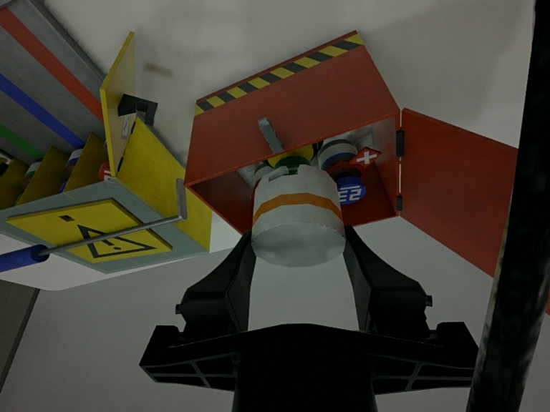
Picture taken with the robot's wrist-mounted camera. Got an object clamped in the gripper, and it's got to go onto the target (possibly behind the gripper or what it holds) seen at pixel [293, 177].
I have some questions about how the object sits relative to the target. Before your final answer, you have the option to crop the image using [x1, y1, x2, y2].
[230, 130, 370, 270]
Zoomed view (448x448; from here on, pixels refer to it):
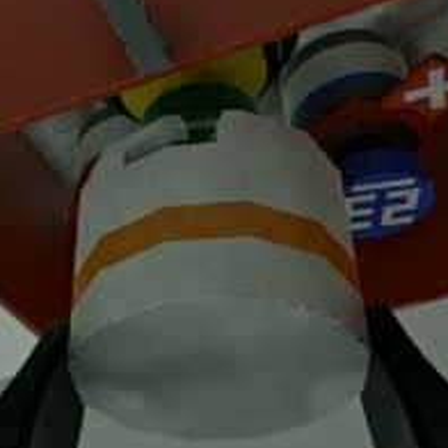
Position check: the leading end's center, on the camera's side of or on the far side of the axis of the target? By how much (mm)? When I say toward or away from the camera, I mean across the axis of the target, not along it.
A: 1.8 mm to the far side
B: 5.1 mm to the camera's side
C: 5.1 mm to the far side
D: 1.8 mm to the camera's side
B
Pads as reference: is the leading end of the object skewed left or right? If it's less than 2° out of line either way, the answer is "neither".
neither
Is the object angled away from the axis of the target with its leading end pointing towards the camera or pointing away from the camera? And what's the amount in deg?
4° away
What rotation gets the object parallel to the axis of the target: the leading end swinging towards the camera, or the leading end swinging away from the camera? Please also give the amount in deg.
4° towards
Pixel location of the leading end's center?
[210, 203]
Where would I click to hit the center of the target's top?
[203, 152]
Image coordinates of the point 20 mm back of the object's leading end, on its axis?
[213, 269]
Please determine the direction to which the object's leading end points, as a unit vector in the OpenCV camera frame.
[0.01, -0.80, 0.61]
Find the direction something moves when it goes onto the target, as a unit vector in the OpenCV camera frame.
[-0.07, -0.83, 0.56]
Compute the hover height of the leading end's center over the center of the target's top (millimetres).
20.5
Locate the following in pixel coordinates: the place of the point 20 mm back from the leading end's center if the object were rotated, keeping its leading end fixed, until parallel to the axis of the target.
[220, 272]
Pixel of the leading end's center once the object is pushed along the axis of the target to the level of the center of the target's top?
[201, 140]
